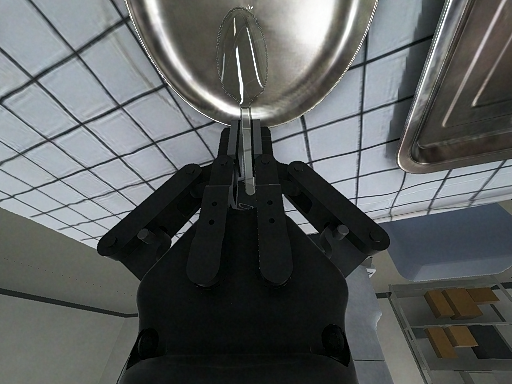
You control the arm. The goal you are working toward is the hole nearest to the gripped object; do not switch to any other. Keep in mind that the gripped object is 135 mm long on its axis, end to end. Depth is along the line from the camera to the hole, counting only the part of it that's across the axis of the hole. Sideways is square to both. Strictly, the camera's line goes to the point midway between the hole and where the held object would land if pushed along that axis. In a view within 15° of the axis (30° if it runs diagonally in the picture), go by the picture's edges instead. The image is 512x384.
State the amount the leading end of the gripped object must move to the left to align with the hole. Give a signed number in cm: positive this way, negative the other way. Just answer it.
-0.16
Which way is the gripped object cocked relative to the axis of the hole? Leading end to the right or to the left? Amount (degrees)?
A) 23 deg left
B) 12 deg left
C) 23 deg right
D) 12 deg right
C
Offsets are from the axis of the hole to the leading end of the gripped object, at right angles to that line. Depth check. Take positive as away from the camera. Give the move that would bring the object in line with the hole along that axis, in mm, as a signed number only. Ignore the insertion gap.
-3.6
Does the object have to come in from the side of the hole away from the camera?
Yes
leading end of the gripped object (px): (250,195)
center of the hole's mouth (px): (246,206)
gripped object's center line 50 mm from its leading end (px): (247,151)
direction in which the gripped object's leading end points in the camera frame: [0.03, 0.74, 0.67]
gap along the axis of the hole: 1.49 cm
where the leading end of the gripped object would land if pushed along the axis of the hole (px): (246,203)
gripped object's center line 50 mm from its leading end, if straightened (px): (271,158)
